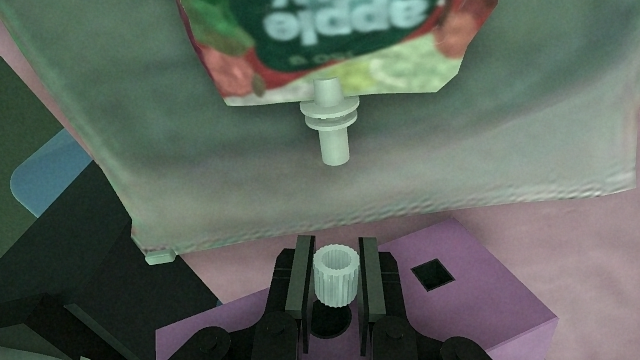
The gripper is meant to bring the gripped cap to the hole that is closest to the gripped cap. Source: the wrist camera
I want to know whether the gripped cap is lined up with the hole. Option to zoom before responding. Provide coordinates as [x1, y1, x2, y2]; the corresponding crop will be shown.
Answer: [300, 240, 410, 350]
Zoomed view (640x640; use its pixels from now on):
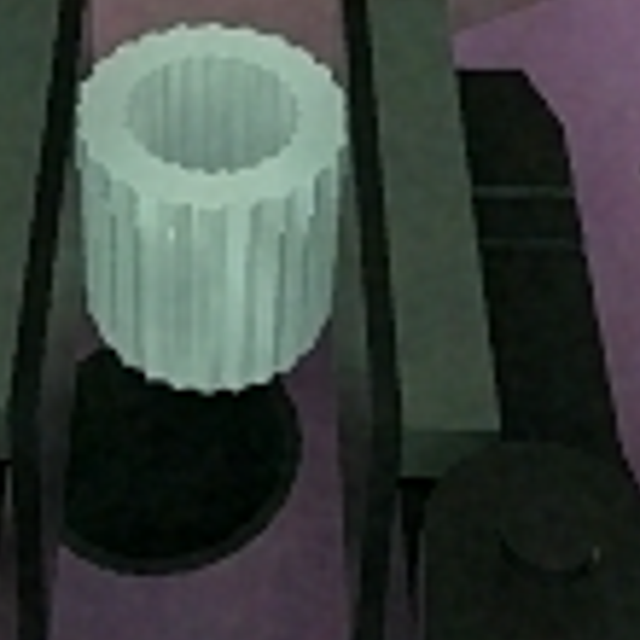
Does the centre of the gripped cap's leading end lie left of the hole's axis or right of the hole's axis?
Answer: Right
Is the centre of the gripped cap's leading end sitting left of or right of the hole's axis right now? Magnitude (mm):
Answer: 4.9 mm right
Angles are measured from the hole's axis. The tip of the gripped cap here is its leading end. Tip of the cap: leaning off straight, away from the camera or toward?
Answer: Toward
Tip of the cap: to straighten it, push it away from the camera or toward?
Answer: Away
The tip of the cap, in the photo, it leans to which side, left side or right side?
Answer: left
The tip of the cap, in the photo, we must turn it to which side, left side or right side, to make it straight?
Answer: right
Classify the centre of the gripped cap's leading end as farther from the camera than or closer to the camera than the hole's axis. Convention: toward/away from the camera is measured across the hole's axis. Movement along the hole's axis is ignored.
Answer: Closer
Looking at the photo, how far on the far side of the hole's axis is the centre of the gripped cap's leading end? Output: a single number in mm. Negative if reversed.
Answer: -1.0
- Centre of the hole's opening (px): (161, 447)
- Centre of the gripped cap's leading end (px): (208, 312)
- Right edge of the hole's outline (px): (282, 422)
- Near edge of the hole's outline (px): (181, 557)
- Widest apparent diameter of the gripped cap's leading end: 237 px
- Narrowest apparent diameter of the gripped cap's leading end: 177 px
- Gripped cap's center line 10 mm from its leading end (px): (210, 198)
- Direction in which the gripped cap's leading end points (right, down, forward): [0.01, 0.87, 0.49]
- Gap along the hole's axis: 14.7 mm
